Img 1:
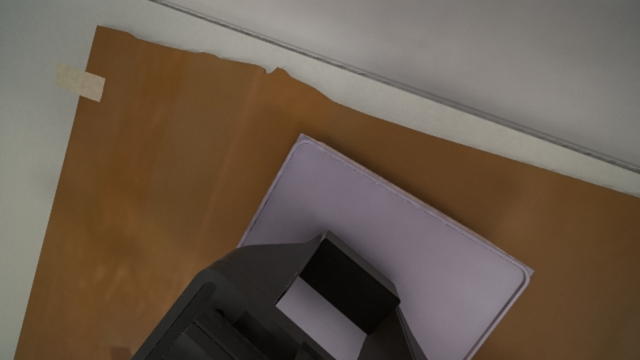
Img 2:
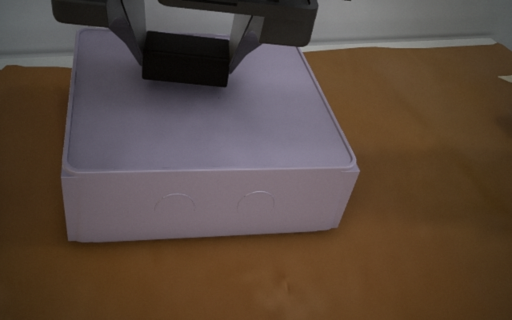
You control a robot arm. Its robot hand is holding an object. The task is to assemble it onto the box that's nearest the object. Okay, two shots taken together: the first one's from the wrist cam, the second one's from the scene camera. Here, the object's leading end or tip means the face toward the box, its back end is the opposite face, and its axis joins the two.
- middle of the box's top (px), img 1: (350, 297)
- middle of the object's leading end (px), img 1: (347, 272)
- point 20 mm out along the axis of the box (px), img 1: (349, 317)
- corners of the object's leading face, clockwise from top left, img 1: (328, 228), (396, 284), (367, 315), (301, 260)
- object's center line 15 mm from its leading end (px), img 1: (347, 283)
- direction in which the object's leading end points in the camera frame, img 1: [0.12, -0.06, 0.99]
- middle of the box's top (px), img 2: (204, 91)
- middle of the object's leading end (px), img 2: (185, 73)
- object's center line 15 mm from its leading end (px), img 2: (187, 51)
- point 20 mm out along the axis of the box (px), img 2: (207, 62)
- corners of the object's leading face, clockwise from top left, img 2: (145, 58), (226, 67), (227, 89), (141, 80)
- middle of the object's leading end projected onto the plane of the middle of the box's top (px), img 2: (185, 77)
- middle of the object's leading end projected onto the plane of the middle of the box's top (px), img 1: (347, 269)
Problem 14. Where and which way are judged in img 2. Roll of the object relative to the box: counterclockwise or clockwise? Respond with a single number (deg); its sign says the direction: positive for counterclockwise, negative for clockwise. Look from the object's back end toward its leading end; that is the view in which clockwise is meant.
-8
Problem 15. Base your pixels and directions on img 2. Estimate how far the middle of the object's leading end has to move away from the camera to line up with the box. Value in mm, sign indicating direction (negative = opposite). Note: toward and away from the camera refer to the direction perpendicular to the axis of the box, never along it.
-12
